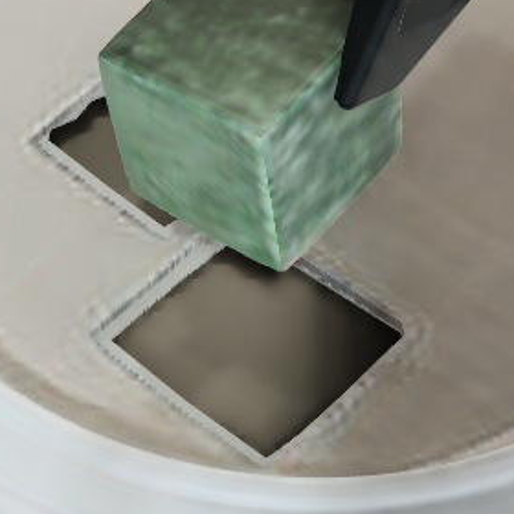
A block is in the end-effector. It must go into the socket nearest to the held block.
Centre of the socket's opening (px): [247, 333]
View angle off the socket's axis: 36°
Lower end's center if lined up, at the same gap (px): [250, 242]
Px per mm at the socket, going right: 6.5
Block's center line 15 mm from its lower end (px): [254, 100]

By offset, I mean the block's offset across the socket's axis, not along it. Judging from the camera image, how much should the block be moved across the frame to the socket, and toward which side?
1.8 mm toward the left
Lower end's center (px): [266, 171]
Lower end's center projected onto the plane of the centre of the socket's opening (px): [261, 264]

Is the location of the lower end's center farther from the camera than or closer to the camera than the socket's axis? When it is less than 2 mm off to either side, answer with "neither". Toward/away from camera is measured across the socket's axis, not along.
Farther

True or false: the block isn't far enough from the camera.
False

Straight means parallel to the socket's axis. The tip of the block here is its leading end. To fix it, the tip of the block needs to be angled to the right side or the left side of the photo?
It needs to be angled to the left side.

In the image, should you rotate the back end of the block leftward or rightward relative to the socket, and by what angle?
Rightward, 8°
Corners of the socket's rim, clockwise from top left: [85, 338], [230, 209], [411, 328], [266, 471]
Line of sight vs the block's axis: 42°

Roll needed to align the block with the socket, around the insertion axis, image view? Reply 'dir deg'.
cw 2
